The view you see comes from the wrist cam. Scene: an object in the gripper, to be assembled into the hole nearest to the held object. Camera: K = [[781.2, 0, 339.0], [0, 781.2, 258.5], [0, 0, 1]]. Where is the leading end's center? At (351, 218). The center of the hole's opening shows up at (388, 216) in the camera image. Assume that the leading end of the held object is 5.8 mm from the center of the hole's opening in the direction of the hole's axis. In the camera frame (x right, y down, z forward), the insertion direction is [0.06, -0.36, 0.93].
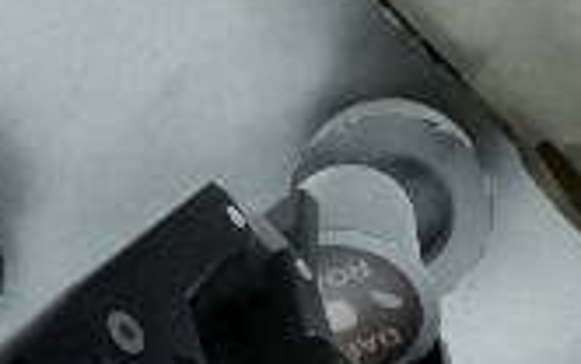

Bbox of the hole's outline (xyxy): [323, 153, 454, 276]

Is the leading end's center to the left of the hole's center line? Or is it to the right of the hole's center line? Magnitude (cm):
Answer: 1.11 cm left

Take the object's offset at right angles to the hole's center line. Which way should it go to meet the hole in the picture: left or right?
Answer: Right
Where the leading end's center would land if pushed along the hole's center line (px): (352, 213)

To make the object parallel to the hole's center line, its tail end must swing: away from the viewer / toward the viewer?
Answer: Toward
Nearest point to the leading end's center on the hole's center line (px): (388, 222)
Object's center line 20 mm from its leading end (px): (346, 257)
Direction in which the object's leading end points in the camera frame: [0.09, -0.58, 0.81]

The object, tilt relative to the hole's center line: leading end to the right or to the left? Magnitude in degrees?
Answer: 1 deg right
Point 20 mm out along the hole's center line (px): (388, 239)
